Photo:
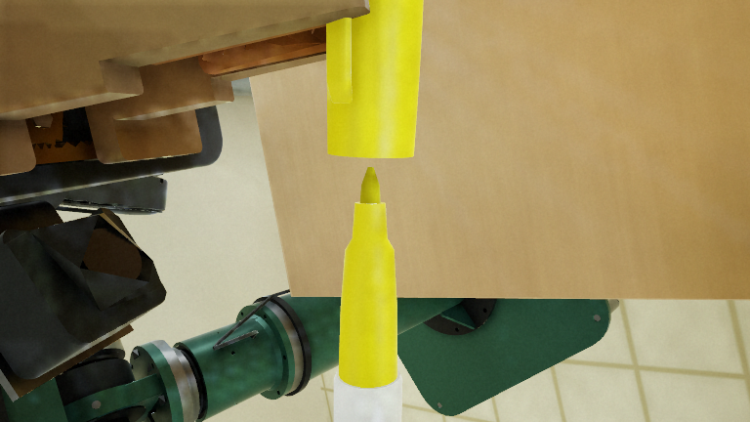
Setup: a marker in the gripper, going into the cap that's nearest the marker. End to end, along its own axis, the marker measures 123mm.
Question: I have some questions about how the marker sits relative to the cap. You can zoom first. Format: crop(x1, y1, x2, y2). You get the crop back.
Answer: crop(240, 110, 490, 360)
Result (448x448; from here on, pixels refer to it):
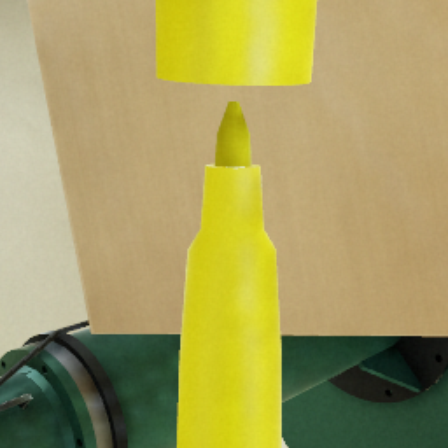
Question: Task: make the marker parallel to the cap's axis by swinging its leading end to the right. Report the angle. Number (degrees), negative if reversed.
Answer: 1
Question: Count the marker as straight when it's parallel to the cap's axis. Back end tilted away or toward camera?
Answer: toward
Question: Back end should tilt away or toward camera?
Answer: away
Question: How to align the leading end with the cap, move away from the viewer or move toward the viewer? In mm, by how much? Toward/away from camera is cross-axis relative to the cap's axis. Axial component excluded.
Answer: Toward, 6.1 mm
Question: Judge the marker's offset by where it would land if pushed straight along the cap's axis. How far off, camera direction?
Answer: 6.1 mm too far from the camera.
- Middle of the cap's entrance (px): (233, 78)
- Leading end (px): (233, 101)
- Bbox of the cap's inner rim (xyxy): [165, 73, 301, 84]
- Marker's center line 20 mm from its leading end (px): (231, 311)
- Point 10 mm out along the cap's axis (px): (230, 193)
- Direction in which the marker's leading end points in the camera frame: [0.01, -0.99, -0.10]
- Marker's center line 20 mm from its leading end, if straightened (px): (227, 305)
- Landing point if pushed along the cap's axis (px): (234, 74)
